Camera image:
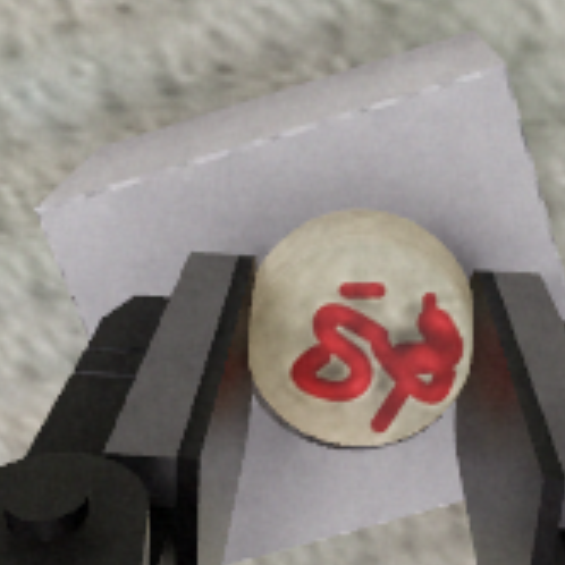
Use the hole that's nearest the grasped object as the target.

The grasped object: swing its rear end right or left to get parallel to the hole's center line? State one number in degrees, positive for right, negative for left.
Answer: -0.1

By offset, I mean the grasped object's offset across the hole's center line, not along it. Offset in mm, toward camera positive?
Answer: 6.0 mm

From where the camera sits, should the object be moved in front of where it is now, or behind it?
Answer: behind
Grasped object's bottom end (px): (359, 305)
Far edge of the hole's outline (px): (356, 450)
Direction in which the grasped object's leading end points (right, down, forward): [0.00, -0.24, 0.97]
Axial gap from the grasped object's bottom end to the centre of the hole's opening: 1.7 mm
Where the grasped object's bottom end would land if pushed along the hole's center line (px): (359, 298)
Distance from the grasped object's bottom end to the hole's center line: 6.0 mm
